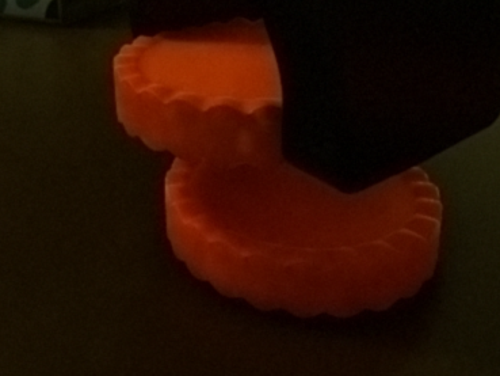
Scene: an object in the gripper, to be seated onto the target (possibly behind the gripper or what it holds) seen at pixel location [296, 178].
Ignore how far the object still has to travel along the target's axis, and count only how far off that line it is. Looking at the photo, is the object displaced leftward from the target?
Yes
